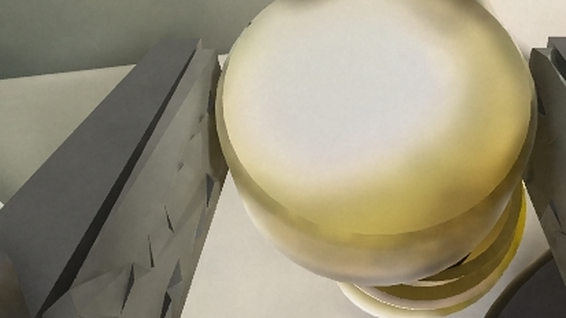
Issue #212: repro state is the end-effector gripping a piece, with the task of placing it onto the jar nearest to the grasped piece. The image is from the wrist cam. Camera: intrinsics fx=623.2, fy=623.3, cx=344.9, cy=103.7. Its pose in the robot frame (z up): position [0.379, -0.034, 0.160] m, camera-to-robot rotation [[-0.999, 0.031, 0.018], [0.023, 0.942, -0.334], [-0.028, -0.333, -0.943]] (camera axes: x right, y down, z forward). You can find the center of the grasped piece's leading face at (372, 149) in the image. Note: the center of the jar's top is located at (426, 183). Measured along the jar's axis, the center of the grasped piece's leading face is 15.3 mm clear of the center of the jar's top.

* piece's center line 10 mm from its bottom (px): (374, 107)
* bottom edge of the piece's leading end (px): (375, 289)
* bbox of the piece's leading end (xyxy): [234, 37, 511, 289]
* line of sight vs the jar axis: 13°
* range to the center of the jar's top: 8.7 cm
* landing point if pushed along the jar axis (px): (371, 178)
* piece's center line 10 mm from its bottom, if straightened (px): (374, 123)
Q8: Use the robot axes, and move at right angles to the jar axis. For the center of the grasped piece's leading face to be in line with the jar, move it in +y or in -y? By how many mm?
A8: +y, 0.9 mm
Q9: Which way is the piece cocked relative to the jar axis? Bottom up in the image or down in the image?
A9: down
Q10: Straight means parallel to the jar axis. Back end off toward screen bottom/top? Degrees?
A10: Toward screen top, 10°
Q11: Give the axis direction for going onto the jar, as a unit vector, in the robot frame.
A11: [0.00, 0.00, -1.00]
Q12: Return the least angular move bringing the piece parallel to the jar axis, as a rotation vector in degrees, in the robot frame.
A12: [-10, 1, 0]
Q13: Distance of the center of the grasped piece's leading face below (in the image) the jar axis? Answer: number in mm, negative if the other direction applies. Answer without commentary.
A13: -0.7
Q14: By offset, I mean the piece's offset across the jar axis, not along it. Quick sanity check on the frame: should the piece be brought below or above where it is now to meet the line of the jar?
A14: Below
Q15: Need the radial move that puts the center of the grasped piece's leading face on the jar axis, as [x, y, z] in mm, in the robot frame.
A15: [-7.6, 0.9, 0.0]
